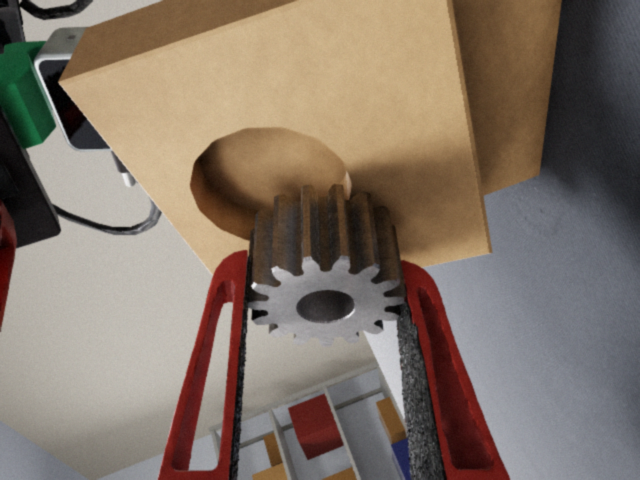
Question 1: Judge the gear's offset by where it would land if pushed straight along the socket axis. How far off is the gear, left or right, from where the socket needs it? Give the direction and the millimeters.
14.8 mm right
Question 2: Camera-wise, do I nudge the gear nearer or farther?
nearer
